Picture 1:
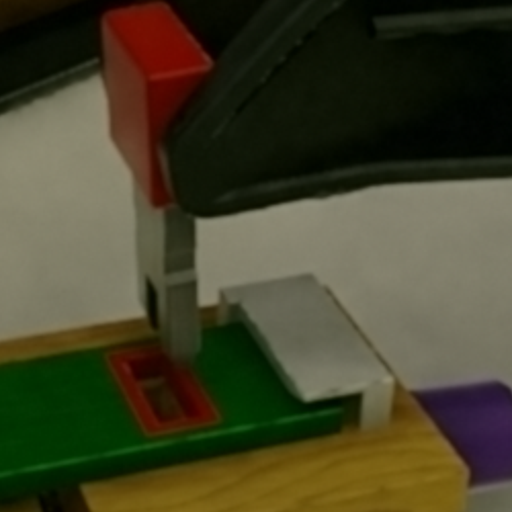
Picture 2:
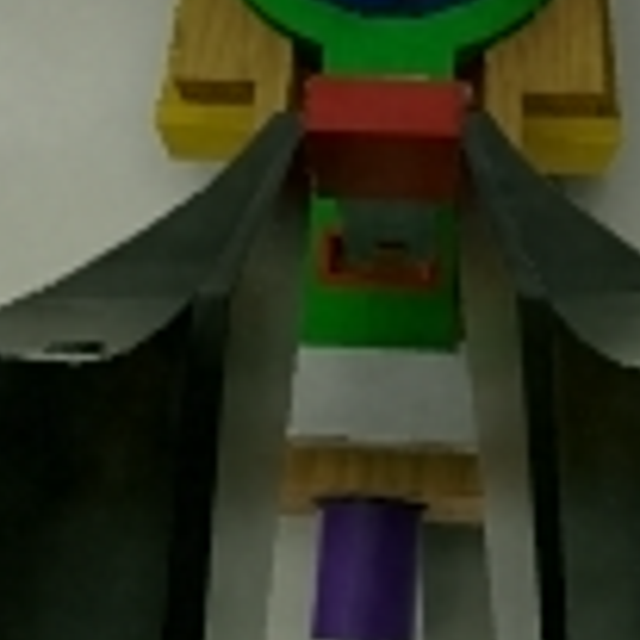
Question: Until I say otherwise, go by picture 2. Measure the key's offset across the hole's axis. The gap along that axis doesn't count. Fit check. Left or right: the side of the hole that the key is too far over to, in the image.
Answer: Right

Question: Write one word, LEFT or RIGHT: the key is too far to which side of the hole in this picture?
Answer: RIGHT

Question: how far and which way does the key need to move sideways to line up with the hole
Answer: 2.1 mm left

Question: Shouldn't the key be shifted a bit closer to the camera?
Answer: No

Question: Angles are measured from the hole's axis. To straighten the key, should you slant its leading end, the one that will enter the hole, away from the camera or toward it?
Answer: away
